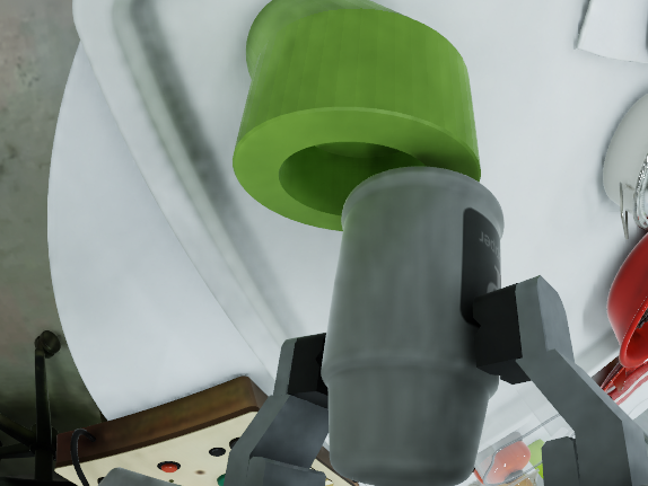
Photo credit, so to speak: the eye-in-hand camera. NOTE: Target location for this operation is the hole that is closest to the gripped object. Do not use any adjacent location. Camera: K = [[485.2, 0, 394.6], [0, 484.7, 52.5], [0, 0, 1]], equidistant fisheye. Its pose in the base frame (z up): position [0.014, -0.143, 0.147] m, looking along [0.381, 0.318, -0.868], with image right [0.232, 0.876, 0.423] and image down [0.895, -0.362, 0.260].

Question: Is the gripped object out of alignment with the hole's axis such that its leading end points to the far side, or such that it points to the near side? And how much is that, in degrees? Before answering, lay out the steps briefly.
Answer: If it were straight, the gripped object would be seen about 66° from end-on
It's seen about 50° from end-on
Its back end leans 66 - 50 = 16° to the near side, so its leading end points to the far side
Answer: 16° to the far side

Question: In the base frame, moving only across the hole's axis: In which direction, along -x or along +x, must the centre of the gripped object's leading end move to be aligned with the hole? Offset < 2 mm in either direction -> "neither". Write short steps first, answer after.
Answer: Move right ≈ -19.6 mm, along [0.25, 0.87, 0.42]
Move to the far side ≈ 1.4 mm, along [0.90, -0.04, -0.44]
x: -19.6 × 0.25 + 1.4 × 0.9 = -3.6 mm
Answer: -x

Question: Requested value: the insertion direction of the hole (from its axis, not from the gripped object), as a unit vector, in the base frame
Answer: [-0.37, 0.48, -0.79]

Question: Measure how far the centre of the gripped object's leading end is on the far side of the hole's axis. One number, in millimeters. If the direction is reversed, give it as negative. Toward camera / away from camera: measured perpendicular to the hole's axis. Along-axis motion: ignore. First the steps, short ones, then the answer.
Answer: Leading end at (422, 222), hole at (355, 184)
Gap along the axis ≈ 13.1 mm
Pushed straight in, it lands at (421, 183)
Its miss has a component of 2.2 px to the near side
Scale that way ≈ 1.61 px/mm
Offset = 2.2 / 1.61 = 1.4 mm
Answer: -1.4

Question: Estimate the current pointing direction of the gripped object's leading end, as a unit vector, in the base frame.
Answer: [-0.09, 0.54, -0.84]

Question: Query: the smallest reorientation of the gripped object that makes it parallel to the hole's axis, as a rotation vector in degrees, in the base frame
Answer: [-1, 14, 9]
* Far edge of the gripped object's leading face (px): (416, 268)
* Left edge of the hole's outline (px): (279, 181)
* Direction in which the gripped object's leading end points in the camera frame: [0.10, -0.49, 0.87]
